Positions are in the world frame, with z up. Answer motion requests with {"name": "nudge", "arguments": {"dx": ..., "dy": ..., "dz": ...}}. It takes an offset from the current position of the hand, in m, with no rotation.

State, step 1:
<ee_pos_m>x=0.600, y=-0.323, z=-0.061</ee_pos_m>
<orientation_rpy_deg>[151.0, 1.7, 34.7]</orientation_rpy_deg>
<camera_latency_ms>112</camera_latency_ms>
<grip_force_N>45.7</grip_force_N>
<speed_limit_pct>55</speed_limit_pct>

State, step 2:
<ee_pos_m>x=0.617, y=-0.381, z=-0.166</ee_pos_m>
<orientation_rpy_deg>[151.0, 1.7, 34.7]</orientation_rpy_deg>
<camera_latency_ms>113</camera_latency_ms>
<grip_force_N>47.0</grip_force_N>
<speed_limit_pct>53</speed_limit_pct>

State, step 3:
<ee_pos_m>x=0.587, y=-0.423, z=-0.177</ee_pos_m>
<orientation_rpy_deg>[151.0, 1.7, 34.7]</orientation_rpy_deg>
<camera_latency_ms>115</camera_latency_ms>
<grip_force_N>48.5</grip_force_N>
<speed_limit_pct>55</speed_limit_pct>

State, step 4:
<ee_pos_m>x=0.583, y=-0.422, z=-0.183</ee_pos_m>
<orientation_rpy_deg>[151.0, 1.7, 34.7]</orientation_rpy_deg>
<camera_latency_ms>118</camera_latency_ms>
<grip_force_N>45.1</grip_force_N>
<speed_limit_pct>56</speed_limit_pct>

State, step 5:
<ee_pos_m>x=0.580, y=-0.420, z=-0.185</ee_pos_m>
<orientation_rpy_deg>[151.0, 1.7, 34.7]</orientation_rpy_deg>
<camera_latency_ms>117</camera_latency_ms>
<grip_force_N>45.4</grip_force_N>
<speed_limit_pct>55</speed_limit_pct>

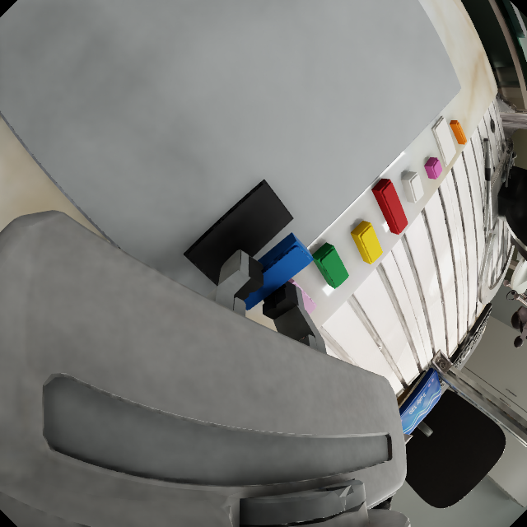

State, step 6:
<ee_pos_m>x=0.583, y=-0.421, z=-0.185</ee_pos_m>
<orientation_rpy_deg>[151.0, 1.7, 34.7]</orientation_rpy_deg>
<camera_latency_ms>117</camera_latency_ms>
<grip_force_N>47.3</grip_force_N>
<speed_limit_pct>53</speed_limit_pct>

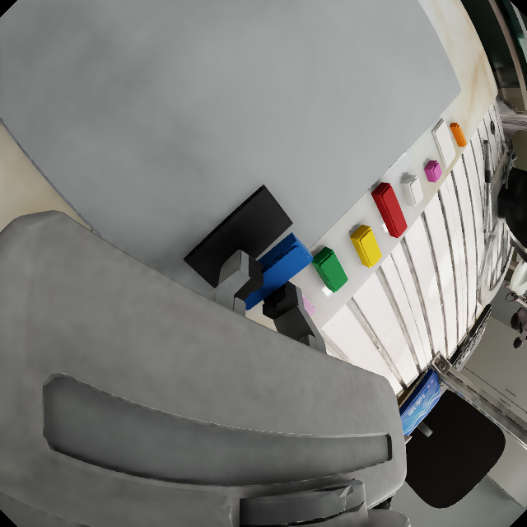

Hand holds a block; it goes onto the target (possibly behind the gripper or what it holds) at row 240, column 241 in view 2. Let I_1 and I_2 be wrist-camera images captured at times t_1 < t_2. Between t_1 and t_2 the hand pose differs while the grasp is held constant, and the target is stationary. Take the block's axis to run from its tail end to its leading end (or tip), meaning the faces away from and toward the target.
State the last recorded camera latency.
117 ms
